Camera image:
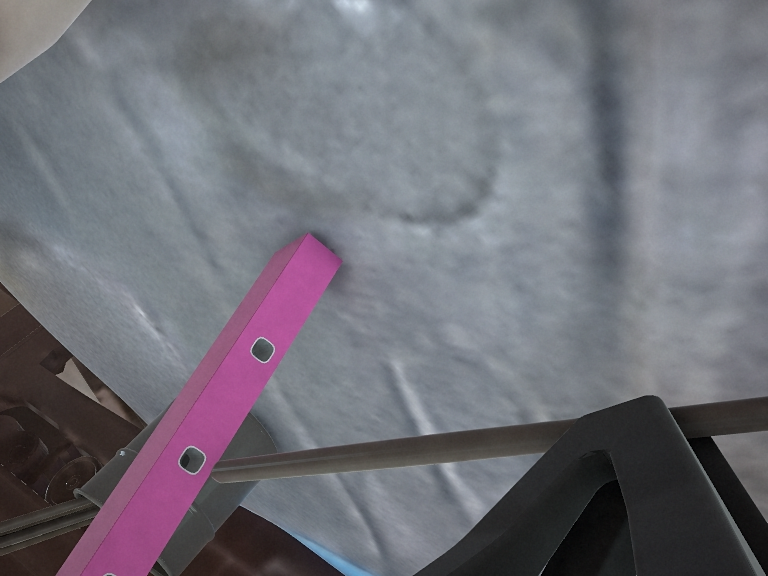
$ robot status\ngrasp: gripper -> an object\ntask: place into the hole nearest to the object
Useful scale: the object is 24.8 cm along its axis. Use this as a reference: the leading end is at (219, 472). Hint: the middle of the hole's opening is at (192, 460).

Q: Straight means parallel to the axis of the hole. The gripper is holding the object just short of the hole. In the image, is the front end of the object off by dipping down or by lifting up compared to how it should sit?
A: down
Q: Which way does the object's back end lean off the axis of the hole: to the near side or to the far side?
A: far side
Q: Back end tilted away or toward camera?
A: away
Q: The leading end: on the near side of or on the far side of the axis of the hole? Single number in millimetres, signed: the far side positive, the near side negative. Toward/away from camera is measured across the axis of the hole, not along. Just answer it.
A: -2
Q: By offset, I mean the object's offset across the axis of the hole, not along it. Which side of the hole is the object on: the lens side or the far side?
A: the lens side
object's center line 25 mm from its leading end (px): (262, 467)
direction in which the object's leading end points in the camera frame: [-0.63, 0.22, 0.75]
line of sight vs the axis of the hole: 17 degrees
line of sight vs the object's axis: 28 degrees
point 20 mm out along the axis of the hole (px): (212, 458)
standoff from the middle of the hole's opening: 34 mm
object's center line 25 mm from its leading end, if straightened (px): (250, 471)
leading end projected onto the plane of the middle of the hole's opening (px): (185, 473)
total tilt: 9 degrees
